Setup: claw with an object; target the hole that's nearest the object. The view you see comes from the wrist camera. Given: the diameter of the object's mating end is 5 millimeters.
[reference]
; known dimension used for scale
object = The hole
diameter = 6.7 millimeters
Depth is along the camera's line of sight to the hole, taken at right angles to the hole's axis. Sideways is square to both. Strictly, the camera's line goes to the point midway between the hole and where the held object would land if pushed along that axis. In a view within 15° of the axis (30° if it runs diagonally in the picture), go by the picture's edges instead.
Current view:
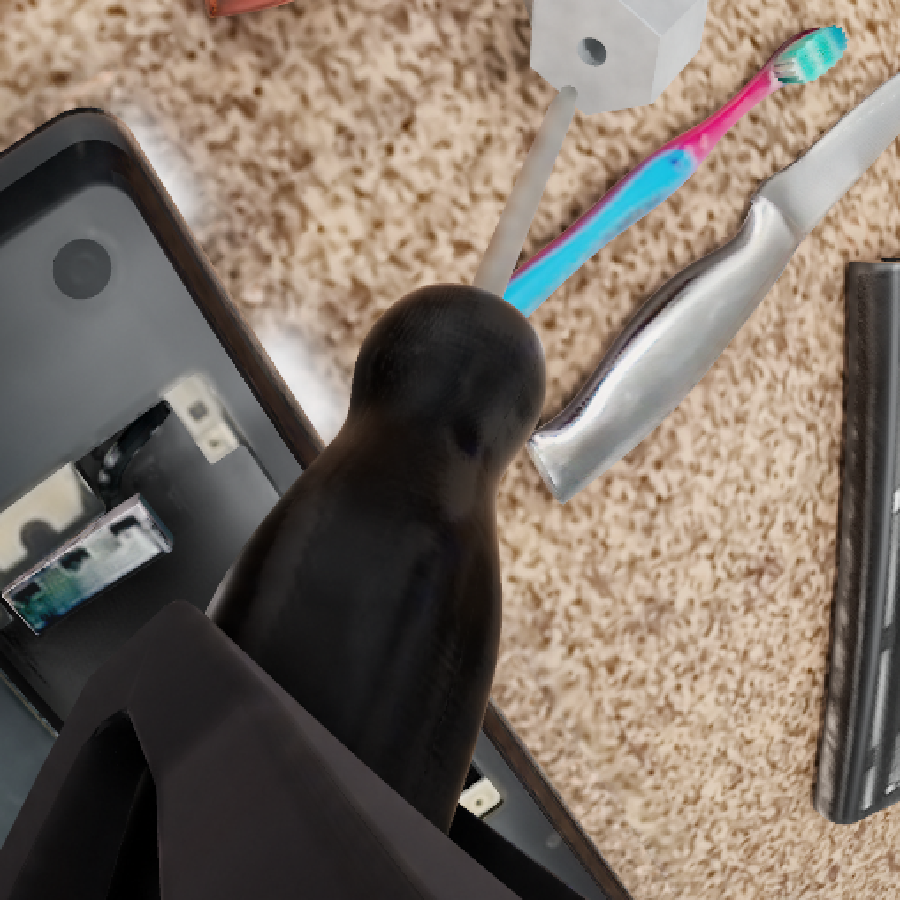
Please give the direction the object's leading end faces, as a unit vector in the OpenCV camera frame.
[0.24, -0.77, 0.59]
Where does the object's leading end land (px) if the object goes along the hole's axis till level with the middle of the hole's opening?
(580, 78)
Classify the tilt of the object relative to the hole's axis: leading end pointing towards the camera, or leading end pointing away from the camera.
away
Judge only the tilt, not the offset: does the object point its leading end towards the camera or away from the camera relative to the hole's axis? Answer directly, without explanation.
away
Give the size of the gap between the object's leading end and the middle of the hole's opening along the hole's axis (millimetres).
4.5
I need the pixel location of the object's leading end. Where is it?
(571, 87)
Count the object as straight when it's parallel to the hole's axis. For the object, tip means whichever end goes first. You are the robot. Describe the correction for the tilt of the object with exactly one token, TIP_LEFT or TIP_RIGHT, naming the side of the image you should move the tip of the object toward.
TIP_RIGHT
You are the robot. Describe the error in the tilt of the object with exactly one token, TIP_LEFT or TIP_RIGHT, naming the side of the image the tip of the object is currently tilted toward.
TIP_LEFT
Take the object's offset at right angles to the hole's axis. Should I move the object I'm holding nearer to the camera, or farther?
I should move it nearer.
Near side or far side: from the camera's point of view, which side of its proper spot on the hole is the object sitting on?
Far side
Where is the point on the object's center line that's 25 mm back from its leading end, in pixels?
(546, 146)
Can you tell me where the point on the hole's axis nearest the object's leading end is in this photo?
(582, 60)
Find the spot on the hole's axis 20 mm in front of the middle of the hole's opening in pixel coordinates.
(547, 94)
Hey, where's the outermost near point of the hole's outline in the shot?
(601, 42)
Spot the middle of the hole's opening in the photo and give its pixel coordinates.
(592, 52)
